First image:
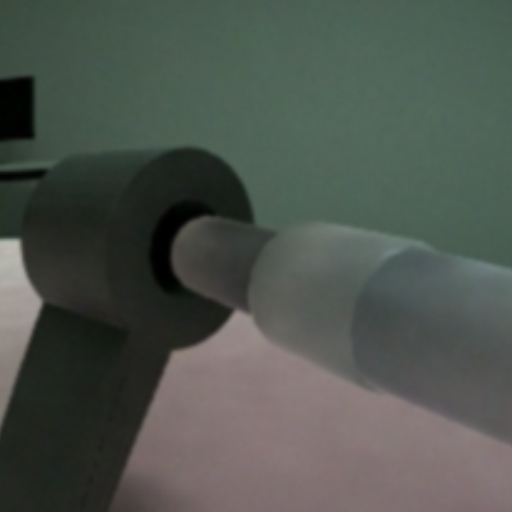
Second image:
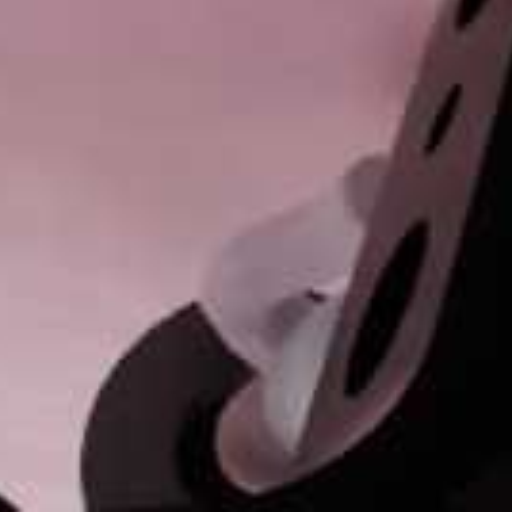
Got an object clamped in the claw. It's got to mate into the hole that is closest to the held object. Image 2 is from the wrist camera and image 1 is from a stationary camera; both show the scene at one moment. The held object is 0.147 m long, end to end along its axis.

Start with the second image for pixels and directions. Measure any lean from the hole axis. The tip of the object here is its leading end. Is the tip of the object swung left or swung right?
It's swung left.
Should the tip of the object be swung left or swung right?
It should be swung right.
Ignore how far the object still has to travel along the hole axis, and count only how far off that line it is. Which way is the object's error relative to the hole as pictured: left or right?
Right
